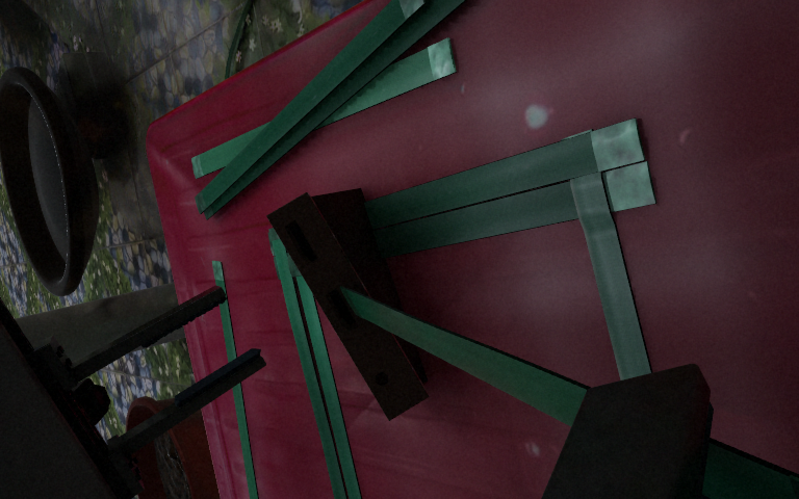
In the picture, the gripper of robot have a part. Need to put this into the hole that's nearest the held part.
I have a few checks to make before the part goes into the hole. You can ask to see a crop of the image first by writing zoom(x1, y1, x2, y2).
zoom(290, 250, 400, 360)
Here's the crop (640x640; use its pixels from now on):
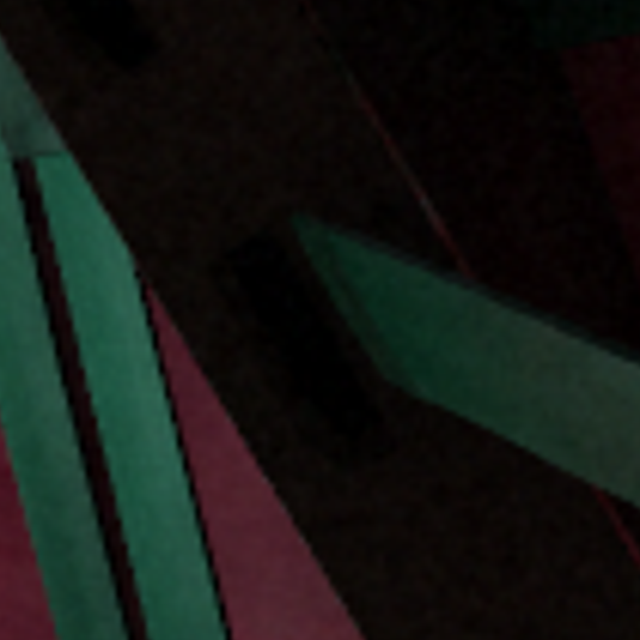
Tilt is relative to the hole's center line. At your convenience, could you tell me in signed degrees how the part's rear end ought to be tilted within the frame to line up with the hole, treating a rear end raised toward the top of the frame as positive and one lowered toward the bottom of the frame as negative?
+2°
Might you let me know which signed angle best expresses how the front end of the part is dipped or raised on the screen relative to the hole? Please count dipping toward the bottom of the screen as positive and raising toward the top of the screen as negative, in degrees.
-2°
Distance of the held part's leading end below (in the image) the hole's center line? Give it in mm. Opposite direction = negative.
-5
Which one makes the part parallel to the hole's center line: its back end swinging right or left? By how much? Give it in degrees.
Left, 14°
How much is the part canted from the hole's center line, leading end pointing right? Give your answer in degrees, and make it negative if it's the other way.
-14
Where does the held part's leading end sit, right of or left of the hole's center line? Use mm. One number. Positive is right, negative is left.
3
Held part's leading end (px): (341, 298)
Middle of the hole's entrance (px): (299, 358)
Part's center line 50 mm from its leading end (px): (508, 377)
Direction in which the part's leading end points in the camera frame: [-0.29, -0.05, 0.96]
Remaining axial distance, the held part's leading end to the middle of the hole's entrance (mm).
Hard to tell when looking along the axis: roughly 0 to 27 mm. A side view would help.
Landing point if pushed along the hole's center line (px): (341, 296)
